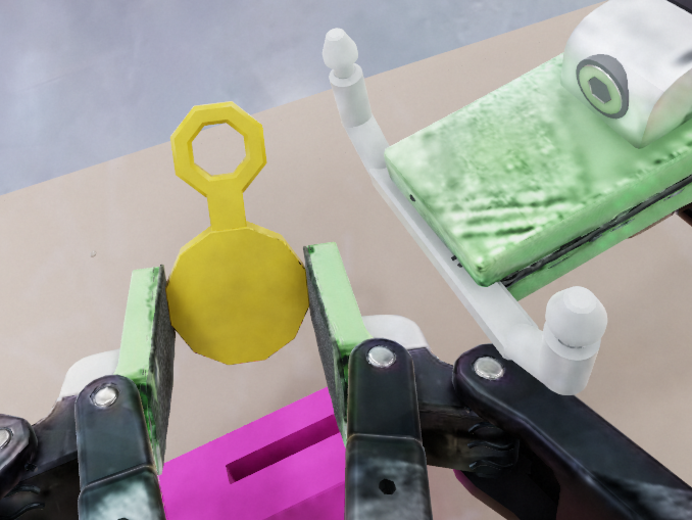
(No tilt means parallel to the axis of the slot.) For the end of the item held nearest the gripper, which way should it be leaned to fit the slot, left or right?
left

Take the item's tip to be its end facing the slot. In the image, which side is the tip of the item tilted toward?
Left

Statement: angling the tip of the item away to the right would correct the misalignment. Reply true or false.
true

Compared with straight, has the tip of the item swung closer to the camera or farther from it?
closer

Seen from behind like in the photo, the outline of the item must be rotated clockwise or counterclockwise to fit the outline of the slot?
counterclockwise

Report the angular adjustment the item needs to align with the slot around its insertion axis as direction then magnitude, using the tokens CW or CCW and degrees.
CCW 7

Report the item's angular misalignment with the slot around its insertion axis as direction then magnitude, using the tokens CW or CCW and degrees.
CW 7

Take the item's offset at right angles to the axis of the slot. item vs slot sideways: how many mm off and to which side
1 mm, right
